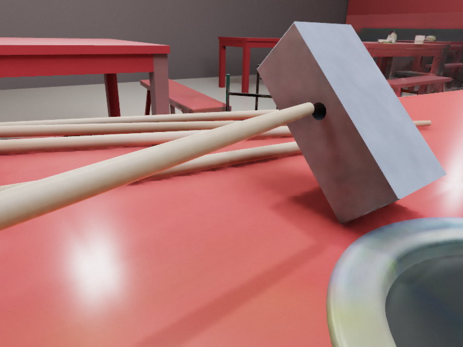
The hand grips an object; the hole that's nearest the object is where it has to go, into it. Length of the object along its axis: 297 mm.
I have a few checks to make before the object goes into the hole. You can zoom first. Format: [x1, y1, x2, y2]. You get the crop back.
[230, 70, 340, 180]
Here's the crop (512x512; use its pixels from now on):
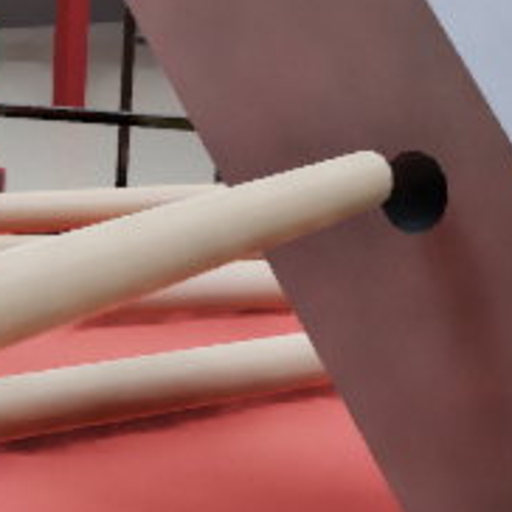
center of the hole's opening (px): (413, 192)
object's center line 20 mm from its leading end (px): (196, 236)
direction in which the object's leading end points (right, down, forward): [0.73, -0.31, 0.61]
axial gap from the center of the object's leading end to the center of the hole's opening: 0.0058 m
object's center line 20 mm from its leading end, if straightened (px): (180, 209)
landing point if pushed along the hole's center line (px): (422, 169)
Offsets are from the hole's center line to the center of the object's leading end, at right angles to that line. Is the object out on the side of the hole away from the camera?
No
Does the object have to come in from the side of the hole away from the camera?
No
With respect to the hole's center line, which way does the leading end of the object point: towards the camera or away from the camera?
away
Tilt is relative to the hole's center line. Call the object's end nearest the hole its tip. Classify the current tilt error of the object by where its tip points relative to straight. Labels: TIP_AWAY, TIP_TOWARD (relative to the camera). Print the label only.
TIP_AWAY
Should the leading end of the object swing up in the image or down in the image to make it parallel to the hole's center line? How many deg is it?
6° down
